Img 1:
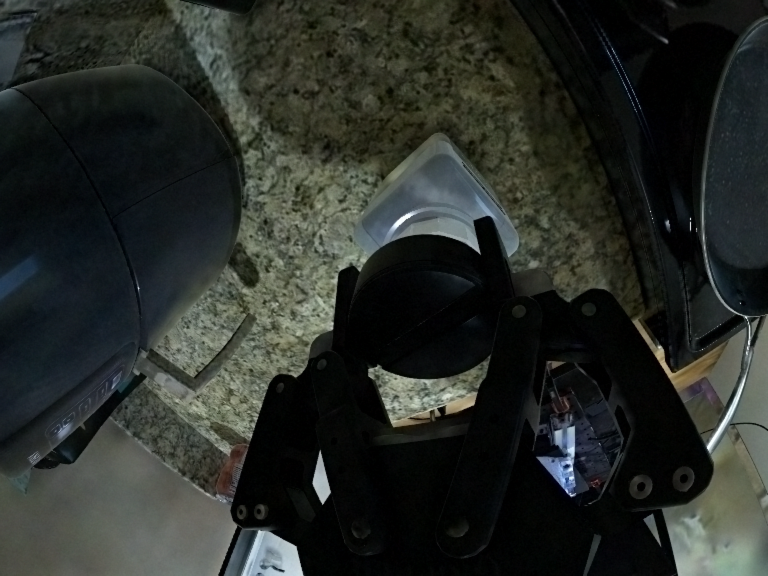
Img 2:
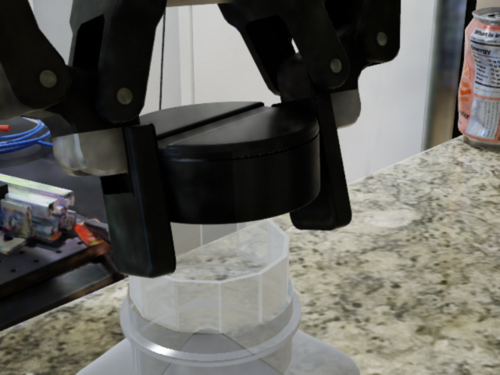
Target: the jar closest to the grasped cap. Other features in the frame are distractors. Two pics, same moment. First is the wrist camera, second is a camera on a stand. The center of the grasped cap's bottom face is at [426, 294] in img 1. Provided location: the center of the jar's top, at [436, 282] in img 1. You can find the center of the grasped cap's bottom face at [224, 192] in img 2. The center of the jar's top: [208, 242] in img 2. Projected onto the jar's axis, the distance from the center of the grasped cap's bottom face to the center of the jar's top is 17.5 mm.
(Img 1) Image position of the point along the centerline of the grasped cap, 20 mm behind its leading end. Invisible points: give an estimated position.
[425, 332]

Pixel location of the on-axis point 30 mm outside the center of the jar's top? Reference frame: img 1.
[435, 325]

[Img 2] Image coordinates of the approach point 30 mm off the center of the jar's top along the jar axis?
[206, 145]

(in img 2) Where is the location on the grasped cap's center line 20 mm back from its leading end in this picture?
[219, 122]

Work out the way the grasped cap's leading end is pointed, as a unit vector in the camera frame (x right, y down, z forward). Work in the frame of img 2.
[0.05, 0.95, 0.30]

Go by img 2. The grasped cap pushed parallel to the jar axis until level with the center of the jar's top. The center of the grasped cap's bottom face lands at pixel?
[224, 248]

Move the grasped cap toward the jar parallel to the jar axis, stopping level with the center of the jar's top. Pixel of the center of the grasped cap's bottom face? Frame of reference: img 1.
[427, 272]

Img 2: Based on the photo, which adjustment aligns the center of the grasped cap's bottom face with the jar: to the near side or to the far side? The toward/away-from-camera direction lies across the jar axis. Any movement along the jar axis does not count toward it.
far side

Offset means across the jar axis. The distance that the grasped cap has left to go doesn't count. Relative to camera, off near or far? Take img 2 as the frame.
Near

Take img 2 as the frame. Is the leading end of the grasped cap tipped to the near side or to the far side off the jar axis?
near side

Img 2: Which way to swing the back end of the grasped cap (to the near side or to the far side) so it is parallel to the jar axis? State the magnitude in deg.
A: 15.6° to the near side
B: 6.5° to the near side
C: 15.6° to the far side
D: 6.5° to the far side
B

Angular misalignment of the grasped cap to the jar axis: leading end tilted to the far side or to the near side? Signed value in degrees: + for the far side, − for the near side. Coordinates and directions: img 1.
-6.8

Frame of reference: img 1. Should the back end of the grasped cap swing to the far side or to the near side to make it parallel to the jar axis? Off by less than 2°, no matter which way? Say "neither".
near side

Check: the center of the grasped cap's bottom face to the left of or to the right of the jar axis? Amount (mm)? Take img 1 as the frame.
left, 3.9 mm

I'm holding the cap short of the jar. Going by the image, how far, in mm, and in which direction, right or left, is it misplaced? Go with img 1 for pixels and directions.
3.9 mm, left
